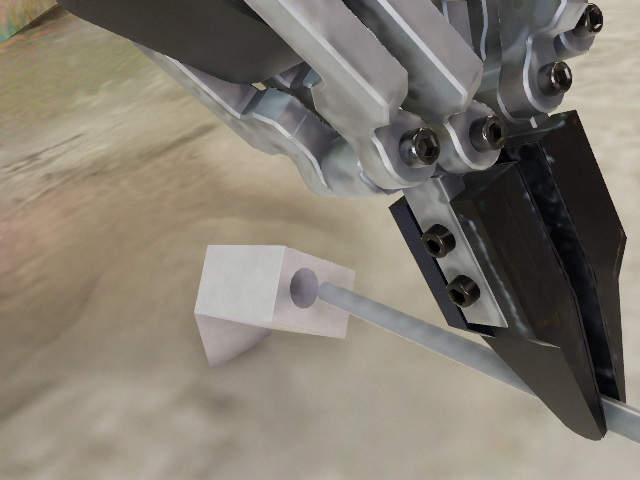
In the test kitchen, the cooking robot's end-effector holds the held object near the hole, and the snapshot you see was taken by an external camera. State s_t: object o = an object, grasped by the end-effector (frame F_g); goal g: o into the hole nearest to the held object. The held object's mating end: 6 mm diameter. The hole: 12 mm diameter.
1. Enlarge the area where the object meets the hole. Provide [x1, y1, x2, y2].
[250, 190, 430, 370]
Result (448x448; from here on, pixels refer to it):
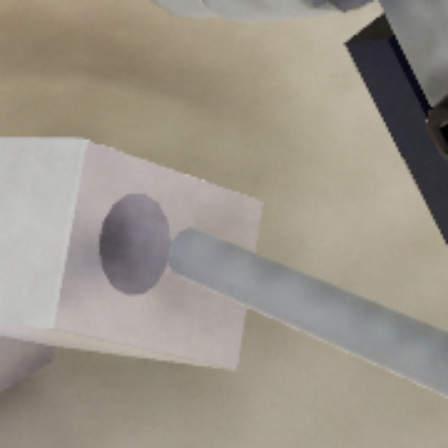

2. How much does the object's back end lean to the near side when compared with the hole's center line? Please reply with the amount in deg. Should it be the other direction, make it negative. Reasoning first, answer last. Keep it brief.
If it were straight, the object would be seen about 49° from end-on
It's seen about 44° from end-on
Its back end leans 49 - 44 = 5° to the near side, so its leading end points to the far side
Answer: 5

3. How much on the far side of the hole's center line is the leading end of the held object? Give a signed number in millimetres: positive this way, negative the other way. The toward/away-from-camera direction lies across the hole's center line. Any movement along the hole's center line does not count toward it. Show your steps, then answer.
Leading end at (180, 249), hole at (135, 244)
Gap along the axis ≈ 2.3 mm
Pushed straight in, it lands at (166, 248)
Its miss has a component of 30.5 px to the far side
Scale that way ≈ 5.83 px/mm
Offset = 30.5 / 5.83 = 5.2 mm
Answer: 5.2

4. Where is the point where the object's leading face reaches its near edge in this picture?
(161, 247)

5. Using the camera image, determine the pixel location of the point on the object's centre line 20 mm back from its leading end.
(301, 300)

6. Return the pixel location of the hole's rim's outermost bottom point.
(132, 296)

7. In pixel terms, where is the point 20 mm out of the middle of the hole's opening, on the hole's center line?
(272, 253)

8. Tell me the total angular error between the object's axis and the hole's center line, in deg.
15
